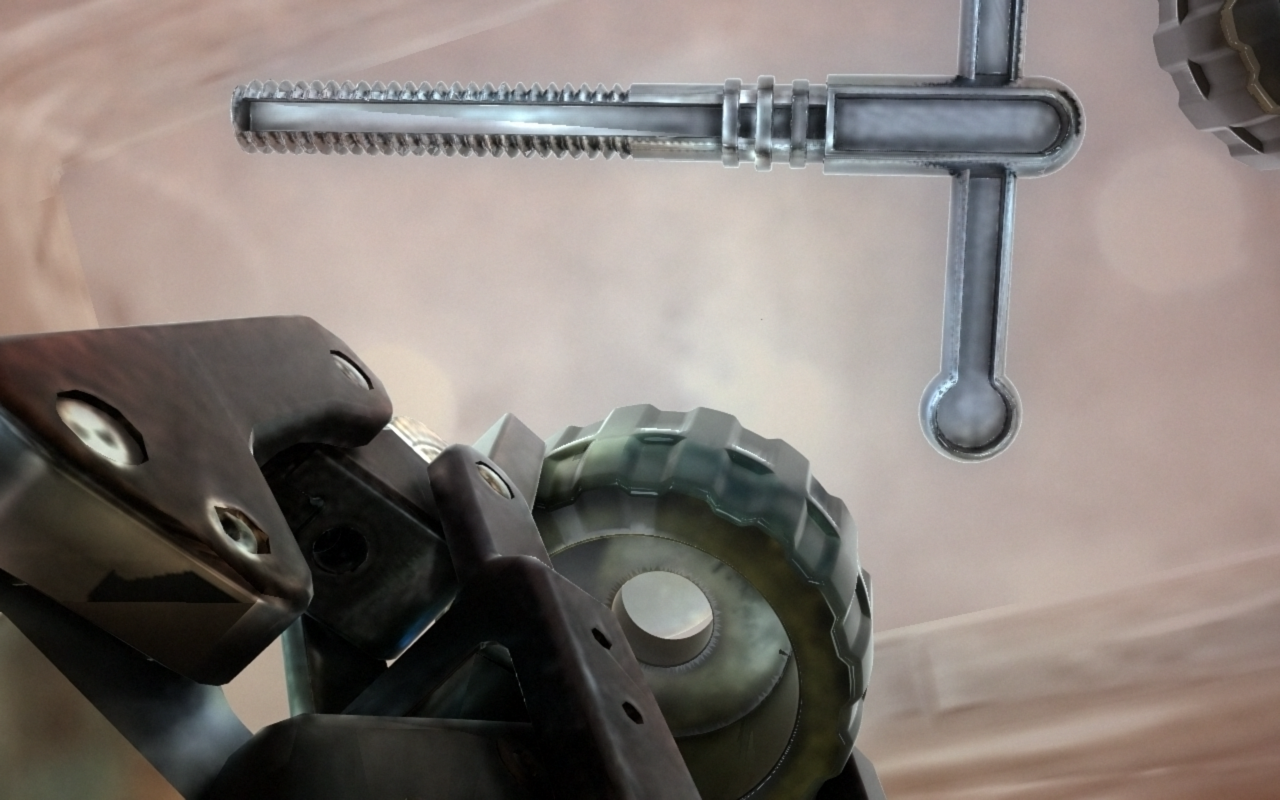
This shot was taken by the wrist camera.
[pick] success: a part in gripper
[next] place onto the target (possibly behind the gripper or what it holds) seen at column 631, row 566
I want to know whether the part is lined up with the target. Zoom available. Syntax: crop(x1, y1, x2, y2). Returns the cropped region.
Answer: crop(400, 210, 990, 800)
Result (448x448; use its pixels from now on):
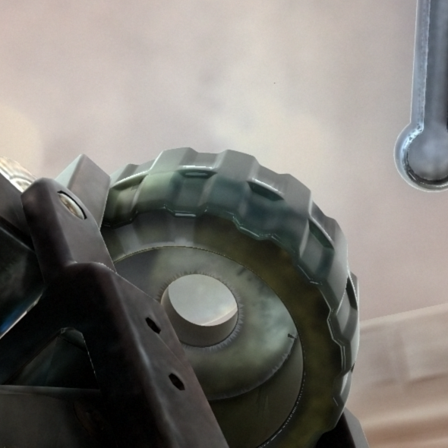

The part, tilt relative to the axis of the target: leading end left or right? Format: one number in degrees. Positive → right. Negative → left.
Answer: 4

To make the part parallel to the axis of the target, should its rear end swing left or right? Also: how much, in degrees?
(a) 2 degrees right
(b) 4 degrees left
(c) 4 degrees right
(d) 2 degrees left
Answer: c

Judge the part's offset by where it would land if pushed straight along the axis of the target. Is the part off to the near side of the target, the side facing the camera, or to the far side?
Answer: far

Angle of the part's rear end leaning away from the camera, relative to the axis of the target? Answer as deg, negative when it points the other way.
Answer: 6

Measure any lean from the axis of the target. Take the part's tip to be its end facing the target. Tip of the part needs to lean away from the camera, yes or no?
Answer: Yes
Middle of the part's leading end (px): [205, 289]
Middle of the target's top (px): [176, 270]
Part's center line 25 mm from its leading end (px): [186, 347]
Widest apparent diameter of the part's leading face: 301 px
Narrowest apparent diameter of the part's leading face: 273 px
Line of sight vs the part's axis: 25 degrees
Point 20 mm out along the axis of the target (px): [167, 304]
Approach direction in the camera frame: [0.07, -0.19, 0.98]
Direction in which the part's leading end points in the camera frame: [0.16, -0.26, 0.95]
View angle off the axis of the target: 19 degrees
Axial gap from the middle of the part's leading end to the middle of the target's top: 6 mm
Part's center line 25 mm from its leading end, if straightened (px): [198, 337]
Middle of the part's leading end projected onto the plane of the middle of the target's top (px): [207, 280]
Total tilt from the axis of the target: 7 degrees
